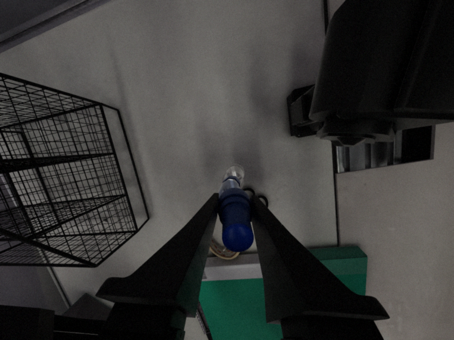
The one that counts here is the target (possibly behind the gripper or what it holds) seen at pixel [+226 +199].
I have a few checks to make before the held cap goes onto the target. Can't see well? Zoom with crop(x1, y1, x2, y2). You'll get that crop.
crop(170, 160, 270, 260)
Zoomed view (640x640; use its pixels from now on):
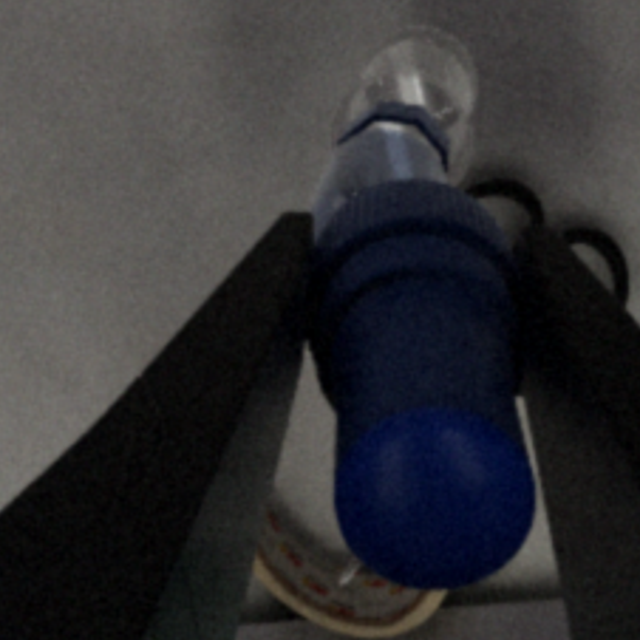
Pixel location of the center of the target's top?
(363, 254)
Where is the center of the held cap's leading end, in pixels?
(411, 274)
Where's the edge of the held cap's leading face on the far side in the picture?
(389, 364)
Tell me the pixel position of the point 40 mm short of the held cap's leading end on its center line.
(431, 469)
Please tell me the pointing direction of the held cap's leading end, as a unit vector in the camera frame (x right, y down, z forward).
[0.01, -0.20, 0.98]
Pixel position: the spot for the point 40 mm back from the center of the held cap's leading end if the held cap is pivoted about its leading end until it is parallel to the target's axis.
(377, 466)
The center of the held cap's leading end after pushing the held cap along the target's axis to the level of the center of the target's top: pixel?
(415, 252)
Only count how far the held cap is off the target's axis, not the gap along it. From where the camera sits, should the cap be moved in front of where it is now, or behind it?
behind
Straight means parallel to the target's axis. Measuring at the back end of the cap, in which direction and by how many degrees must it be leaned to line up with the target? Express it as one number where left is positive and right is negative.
+7°
